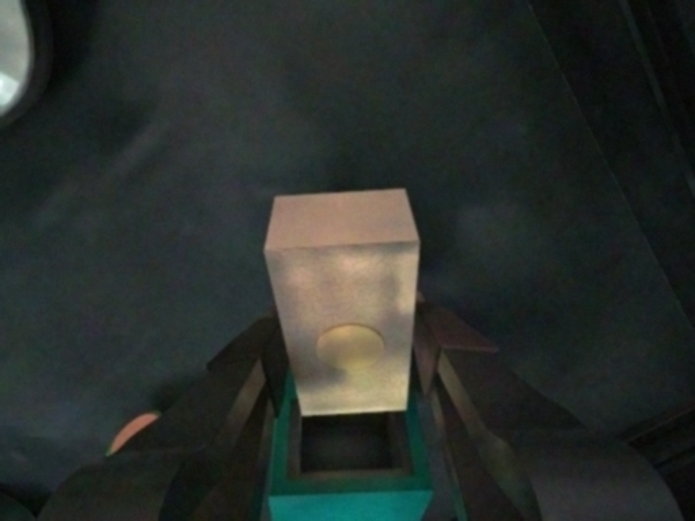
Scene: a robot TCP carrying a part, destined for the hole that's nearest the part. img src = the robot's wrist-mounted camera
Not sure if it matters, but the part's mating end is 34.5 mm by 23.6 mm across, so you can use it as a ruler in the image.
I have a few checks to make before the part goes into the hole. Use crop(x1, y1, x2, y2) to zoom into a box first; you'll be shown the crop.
crop(170, 100, 590, 520)
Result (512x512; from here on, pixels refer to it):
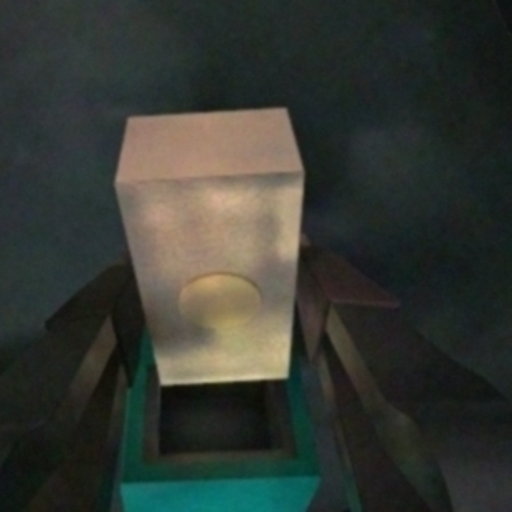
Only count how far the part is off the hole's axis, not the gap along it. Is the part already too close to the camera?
No
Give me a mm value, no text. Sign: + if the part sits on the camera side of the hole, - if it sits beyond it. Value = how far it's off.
-10.1
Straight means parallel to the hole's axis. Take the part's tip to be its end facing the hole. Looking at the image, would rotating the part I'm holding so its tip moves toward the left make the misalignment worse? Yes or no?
No
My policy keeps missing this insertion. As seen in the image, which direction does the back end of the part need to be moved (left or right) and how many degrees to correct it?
Right, 6.2 degrees
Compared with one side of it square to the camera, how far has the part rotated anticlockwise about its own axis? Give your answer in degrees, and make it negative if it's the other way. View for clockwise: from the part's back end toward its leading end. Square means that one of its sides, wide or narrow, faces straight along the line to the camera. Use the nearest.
-1.2
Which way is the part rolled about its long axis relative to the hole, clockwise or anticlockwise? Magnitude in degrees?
1.4° clockwise
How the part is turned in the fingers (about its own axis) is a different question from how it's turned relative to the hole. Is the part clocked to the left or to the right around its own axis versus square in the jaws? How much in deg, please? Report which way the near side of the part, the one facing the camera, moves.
0.3° right
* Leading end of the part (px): (222, 344)
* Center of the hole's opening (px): (217, 408)
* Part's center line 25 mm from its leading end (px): (218, 287)
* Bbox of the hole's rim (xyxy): [156, 369, 283, 453]
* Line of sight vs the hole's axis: 26.6°
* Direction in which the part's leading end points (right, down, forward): [0.05, 0.77, 0.64]
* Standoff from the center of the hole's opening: 17.9 mm
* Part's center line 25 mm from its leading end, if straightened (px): (229, 288)
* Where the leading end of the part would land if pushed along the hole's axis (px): (219, 376)
